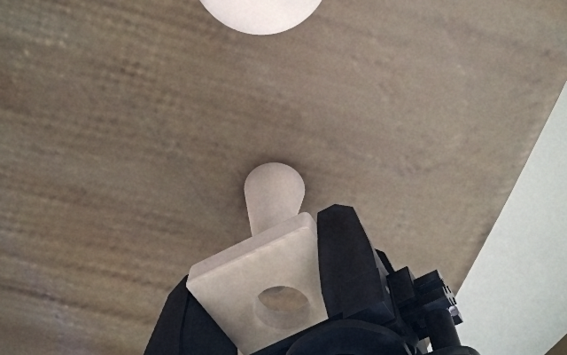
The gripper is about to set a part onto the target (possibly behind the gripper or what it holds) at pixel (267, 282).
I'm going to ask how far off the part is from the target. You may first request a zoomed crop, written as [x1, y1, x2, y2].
[190, 105, 440, 355]
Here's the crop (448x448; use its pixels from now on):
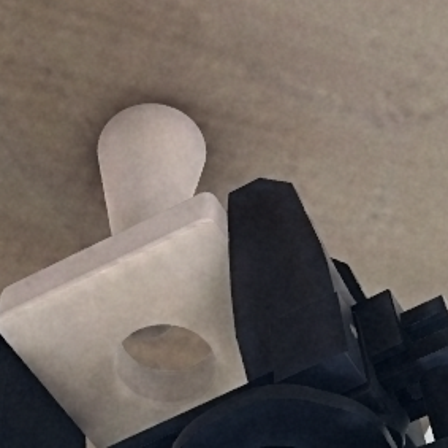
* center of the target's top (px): (138,317)
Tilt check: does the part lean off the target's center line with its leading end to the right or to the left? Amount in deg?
0.9° right
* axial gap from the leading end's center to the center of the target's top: 0.9 mm
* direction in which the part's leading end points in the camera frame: [0.04, -0.47, 0.88]
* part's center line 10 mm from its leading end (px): (167,366)
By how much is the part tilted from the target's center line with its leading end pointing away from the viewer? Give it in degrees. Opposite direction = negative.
0.3
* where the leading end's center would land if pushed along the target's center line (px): (170,326)
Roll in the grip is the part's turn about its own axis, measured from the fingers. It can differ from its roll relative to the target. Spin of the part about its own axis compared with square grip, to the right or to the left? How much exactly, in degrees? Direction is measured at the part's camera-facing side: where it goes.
0.9° right
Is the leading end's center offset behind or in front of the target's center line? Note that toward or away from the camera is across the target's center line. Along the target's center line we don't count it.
behind
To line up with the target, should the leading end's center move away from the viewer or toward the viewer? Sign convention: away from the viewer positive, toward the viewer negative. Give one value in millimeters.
-1.6
